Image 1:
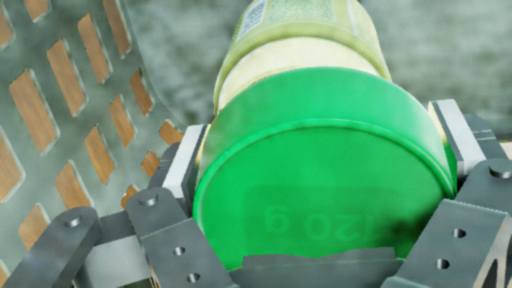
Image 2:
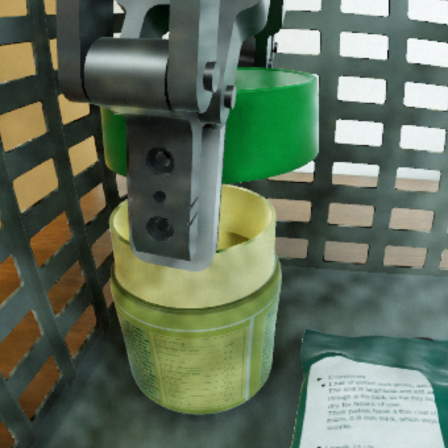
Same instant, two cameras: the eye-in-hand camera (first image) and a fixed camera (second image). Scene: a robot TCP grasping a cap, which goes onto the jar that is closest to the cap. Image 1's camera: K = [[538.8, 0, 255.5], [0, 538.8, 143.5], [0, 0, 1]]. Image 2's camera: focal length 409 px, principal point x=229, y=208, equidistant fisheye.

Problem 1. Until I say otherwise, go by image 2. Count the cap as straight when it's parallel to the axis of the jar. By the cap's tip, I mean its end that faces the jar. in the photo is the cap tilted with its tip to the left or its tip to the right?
right

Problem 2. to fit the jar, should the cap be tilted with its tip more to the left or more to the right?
left

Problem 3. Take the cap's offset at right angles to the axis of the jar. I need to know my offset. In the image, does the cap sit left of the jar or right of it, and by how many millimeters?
Right of it, 7.5 mm

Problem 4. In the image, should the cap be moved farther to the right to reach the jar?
No

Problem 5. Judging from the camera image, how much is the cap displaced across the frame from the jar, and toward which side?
7.5 mm toward the right

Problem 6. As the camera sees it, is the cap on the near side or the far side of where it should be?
the near side

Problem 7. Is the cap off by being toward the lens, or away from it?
Toward the lens, 9.2 mm.
